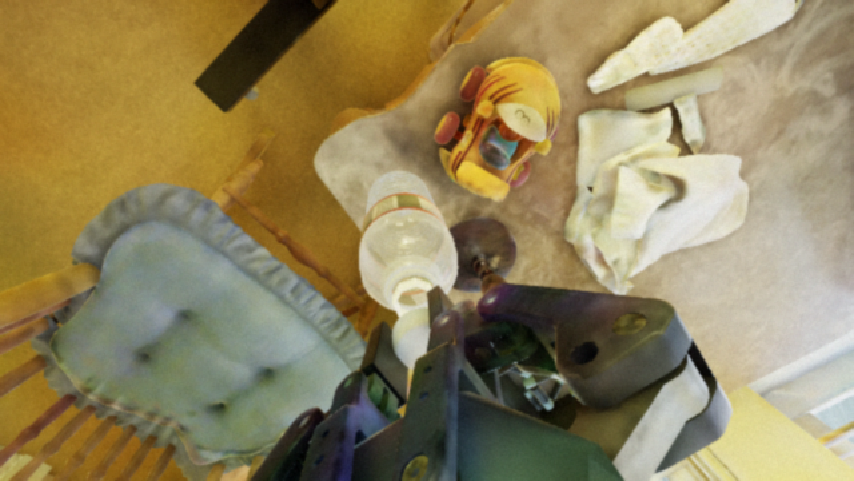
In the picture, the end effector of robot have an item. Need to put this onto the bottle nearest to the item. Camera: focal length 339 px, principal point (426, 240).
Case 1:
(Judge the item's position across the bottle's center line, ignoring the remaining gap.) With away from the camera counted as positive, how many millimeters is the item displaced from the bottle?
3.6 mm

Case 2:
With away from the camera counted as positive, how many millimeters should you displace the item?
-3.6 mm

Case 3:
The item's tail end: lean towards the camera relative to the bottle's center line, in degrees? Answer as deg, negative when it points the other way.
0.4

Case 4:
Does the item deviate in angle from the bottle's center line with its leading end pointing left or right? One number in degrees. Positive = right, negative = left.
-0.7
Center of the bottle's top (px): (415, 303)
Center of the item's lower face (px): (422, 332)
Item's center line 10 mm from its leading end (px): (424, 347)
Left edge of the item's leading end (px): (392, 338)
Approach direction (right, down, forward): [-0.12, -0.40, 0.91]
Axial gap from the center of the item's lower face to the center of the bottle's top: 19.0 mm
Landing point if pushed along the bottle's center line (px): (418, 309)
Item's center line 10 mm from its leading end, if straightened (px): (424, 347)
